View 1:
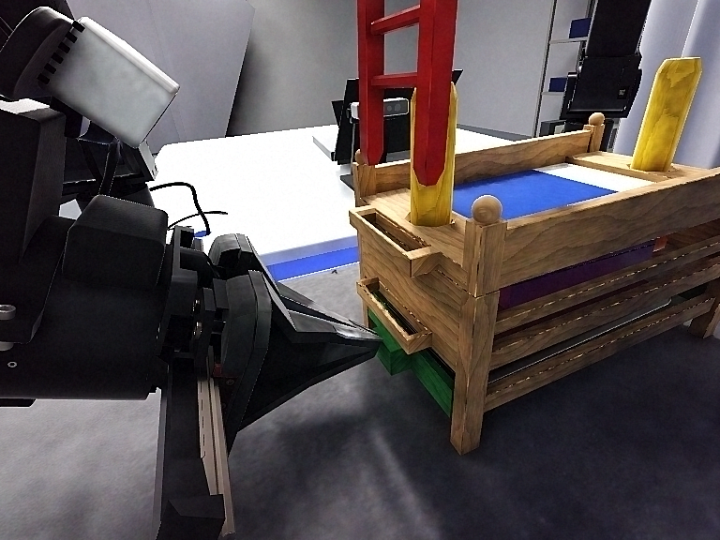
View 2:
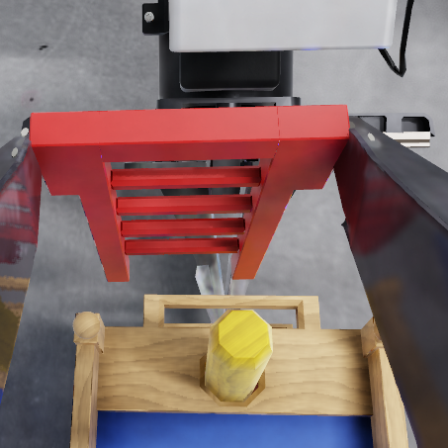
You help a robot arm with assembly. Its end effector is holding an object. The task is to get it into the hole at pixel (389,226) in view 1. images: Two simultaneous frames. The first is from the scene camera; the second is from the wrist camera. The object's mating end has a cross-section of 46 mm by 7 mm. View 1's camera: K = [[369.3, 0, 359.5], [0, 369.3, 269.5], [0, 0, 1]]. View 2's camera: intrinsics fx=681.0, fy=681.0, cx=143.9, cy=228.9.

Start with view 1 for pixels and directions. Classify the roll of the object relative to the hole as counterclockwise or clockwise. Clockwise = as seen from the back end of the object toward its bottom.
counterclockwise

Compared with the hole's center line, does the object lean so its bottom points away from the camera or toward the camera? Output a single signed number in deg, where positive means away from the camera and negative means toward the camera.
-3

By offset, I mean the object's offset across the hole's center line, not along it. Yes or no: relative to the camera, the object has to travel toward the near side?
No

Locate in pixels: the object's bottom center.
(396, 173)

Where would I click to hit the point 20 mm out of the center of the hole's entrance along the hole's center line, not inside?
(387, 180)

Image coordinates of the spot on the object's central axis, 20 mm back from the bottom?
(397, 111)

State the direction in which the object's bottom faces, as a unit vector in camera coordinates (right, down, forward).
[0.02, 0.90, 0.44]

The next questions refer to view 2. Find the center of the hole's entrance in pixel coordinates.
(230, 314)

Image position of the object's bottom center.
(179, 274)

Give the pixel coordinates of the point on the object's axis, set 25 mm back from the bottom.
(181, 250)

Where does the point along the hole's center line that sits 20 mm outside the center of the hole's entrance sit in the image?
(234, 297)

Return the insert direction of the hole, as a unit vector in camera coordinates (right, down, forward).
[0.06, 0.39, 0.92]

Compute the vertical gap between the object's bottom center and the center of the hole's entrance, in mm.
27.4 mm

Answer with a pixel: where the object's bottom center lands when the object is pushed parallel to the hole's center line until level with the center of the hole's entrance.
(180, 299)

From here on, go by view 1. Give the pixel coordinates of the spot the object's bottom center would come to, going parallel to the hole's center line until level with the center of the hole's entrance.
(397, 244)
